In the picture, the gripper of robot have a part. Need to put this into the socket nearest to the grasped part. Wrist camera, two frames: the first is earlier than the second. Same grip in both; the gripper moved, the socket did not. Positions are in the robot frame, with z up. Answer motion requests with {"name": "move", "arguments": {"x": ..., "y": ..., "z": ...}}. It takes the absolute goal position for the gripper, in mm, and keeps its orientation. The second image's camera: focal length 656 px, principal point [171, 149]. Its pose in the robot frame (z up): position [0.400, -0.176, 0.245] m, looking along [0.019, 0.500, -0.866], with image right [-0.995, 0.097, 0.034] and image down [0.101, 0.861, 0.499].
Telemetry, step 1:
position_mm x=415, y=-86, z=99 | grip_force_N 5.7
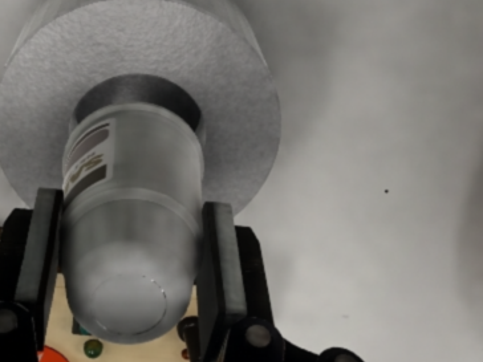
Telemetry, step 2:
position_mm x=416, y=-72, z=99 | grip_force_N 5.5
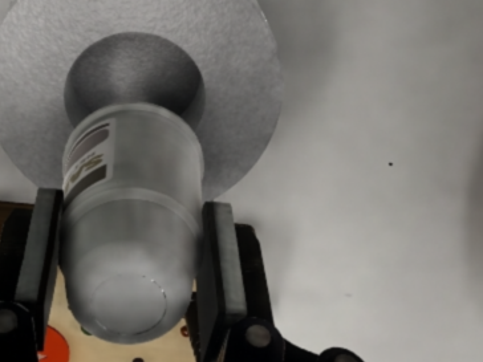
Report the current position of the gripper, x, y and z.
x=416, y=-72, z=99

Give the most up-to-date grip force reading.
5.5 N

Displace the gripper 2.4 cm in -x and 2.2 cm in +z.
{"name": "move", "arguments": {"x": 392, "y": -72, "z": 121}}
